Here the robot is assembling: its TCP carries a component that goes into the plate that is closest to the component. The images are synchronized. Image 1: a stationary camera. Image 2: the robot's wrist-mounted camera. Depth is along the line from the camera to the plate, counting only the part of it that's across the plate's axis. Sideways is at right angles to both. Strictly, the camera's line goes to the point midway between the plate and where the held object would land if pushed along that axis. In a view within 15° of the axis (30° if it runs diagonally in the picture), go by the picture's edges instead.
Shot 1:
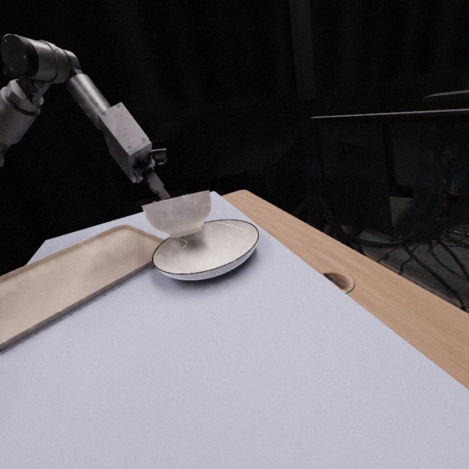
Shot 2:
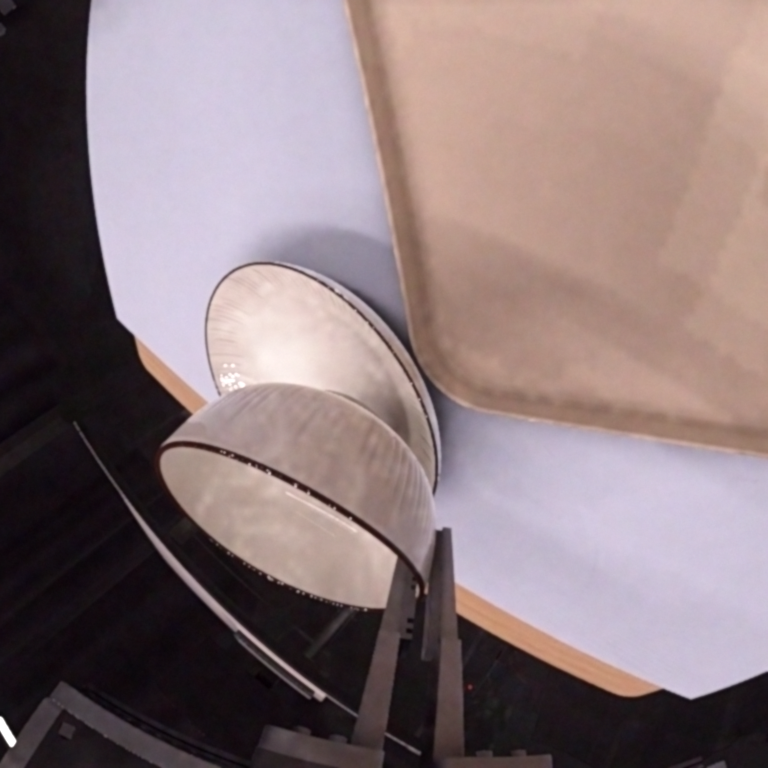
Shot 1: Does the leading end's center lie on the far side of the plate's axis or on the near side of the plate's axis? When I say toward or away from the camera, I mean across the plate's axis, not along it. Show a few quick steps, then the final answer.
Shot 1: leading end at (185,233), plate at (205,242)
Shot 2: leading end at (341,432), plate at (297,416)
Let g be the gap along the axis, d the offset away from shot 1's camera, and s the offset to the right in shot 1
s ≈ -27.6 mm
In shot 1 it looks 23.9 mm out along the axis: 0.9 g + 0.43 d + 0.01 s = 23.9
In shot 2 it looks 18.7 mm across the axis (down is positive): 0.89 d + 0.46 s = 18.7
Solving: g = 10.0 mm, d = 35.3 mm
=> far side
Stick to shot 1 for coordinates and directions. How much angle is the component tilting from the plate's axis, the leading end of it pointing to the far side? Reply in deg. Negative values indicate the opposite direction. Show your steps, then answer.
If it were straight, the component would be seen about 68° from end-on
It's seen about 84° from end-on
Its back end leans 84 - 68 = 16° to the far side, so its leading end points to the near side
=> -16
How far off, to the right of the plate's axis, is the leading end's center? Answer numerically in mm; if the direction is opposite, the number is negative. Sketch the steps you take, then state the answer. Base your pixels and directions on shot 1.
Leading end at (185,233), plate at (205,242)
Gap along the axis ≈ 10.1 mm
Pushed straight in, it lands at (187,238)
Its miss has a component of 16.2 px left
Scale that way ≈ 0.59 px/mm
Offset = 16.2 / 0.59 = 27.5 mm
=> -27.5
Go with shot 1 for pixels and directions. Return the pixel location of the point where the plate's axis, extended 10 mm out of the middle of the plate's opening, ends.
(203,236)
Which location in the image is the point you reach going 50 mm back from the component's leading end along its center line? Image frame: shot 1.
(178,205)
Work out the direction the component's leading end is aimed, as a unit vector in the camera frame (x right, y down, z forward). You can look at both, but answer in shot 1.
[0.23, 0.96, 0.16]
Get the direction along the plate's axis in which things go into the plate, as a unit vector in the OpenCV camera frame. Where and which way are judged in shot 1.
[0.20, 0.88, 0.43]
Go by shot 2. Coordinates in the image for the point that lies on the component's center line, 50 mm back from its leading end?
(293,518)
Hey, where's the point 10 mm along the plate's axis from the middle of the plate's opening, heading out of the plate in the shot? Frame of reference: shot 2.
(285,425)
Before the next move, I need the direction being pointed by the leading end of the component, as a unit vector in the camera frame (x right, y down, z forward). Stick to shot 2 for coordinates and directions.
[0.32, -0.63, 0.71]
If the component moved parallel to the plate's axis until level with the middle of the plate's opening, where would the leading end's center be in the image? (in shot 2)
(353,421)
